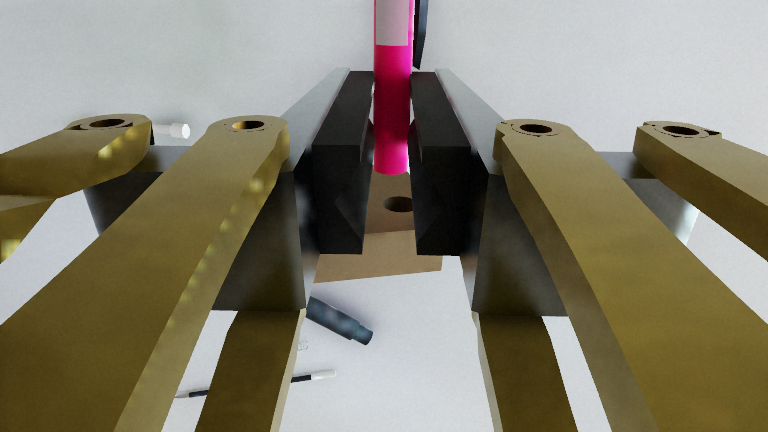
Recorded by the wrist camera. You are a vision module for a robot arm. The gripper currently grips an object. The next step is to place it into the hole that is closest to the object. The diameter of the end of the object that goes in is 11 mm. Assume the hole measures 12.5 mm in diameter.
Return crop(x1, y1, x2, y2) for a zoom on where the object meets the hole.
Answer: crop(260, 60, 540, 340)
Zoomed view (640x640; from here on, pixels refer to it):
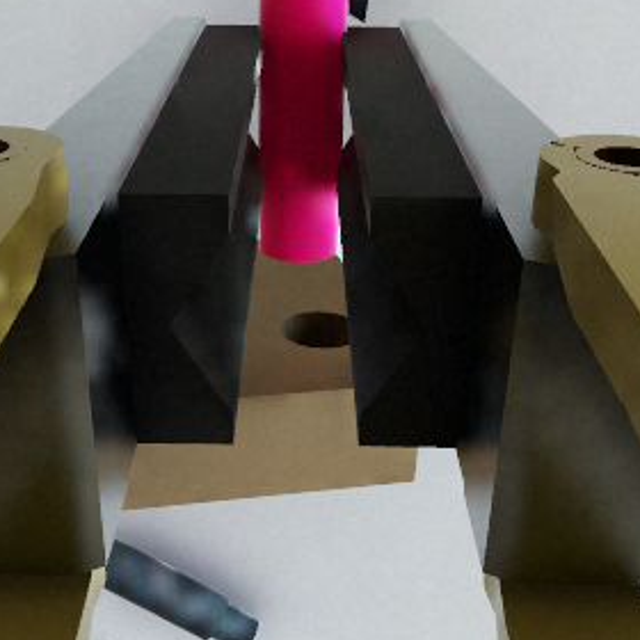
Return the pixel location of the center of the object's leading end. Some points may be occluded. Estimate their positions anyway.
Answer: (298, 247)
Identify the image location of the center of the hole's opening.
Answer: (321, 329)
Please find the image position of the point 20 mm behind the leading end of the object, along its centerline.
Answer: (301, 103)
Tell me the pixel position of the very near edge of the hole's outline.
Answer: (320, 348)
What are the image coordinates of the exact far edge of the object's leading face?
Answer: (299, 234)
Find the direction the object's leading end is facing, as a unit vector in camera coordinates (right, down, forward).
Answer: [-0.01, 0.89, 0.46]
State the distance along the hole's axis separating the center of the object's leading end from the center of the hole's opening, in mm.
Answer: 15.6
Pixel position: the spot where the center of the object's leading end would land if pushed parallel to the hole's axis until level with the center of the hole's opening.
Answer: (295, 347)
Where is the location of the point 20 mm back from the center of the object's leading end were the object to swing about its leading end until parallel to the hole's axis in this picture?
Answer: (303, 103)
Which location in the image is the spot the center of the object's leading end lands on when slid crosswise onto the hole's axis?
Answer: (325, 232)
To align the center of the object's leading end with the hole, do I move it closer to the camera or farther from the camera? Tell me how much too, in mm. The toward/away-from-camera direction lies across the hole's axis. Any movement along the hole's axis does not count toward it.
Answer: 6.3 mm farther
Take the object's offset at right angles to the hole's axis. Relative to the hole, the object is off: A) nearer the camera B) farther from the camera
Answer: A
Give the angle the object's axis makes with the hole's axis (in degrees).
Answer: 1
